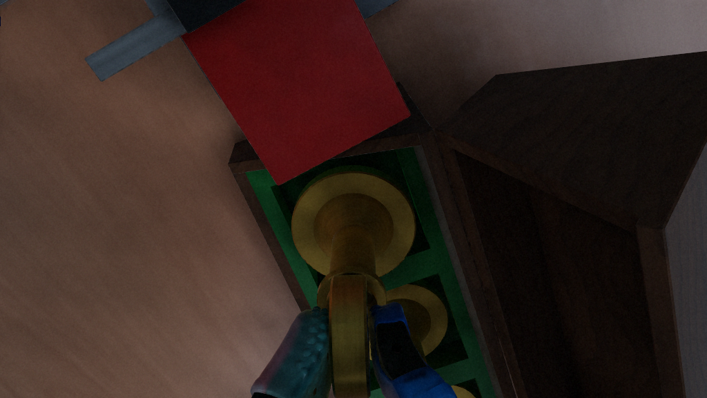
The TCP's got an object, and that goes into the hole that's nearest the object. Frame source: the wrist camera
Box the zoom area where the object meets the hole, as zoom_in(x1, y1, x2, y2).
zoom_in(140, 8, 530, 398)
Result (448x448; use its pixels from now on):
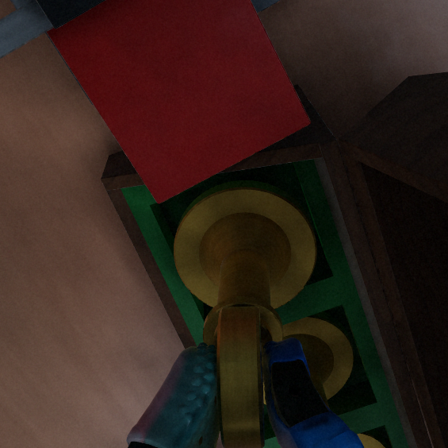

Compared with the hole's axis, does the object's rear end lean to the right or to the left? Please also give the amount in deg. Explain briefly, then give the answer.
Leading end at (245, 244)
50 mm back along its center line: (242, 349)
If it were straight, that would be at (264, 349)
The difference has a component of 21.2 px to the left
At about 4.64 px/mm, that's 21.2 / 4.64 = 4.6 mm
Its rear end leans asin(4.6 / 50) = 5° that way, so its leading end points to the right
Answer: 5° left

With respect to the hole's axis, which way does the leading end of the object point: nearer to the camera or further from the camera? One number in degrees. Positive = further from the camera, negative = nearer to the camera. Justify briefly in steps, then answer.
If it were straight, the object would be seen about 27° from end-on
It's seen about 27° from end-on
Its rear end leans 27 - 27 = 0°
Answer: 0

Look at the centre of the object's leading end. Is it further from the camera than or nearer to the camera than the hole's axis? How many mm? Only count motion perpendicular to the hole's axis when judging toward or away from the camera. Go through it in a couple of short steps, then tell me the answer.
Leading end at (245, 244), hole at (245, 242)
Gap along the axis ≈ 6.9 mm
Pushed straight in, it lands at (243, 234)
Its miss has a component of 8.0 px nearer to the camera
Scale that way ≈ 3.01 px/mm
Offset = 8.0 / 3.01 = 2.7 mm
Answer: 2.7 mm nearer

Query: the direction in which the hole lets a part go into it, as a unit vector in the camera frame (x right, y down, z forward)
[-0.08, -0.42, 0.91]

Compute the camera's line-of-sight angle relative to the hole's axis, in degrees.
27

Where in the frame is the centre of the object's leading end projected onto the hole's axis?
(247, 252)

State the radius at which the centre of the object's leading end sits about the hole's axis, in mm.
2.7
